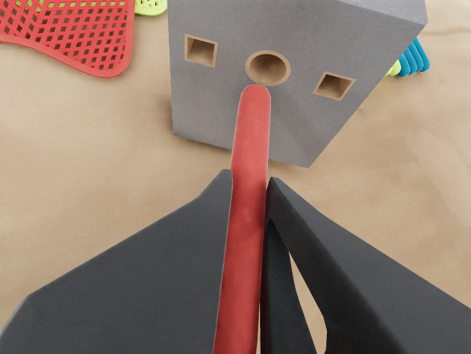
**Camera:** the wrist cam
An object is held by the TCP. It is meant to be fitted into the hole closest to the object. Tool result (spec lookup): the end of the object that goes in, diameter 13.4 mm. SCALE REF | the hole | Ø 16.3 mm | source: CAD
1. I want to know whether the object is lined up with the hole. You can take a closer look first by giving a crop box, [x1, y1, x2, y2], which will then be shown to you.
[170, 30, 350, 210]
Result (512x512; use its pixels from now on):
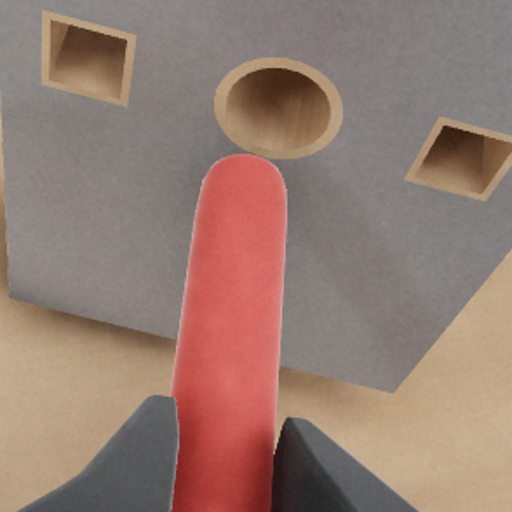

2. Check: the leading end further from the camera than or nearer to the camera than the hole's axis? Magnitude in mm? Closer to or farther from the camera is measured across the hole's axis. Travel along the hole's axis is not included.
further, 0.3 mm

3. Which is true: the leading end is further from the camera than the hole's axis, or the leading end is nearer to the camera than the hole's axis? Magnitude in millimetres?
further, 0.3 mm

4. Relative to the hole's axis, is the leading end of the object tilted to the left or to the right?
left

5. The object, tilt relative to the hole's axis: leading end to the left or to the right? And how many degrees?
left, 5 degrees

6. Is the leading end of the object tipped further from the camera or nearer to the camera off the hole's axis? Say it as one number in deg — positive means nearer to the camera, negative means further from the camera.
-2

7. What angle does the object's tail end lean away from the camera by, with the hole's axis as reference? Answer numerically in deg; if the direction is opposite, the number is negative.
-2
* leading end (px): [244, 180]
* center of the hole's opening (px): [277, 111]
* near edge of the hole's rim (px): [286, 68]
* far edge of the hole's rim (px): [269, 150]
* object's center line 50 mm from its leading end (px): [214, 493]
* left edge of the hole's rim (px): [225, 101]
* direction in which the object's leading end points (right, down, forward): [0.10, -0.87, 0.47]
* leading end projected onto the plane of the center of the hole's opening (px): [259, 109]
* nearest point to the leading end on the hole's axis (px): [264, 183]
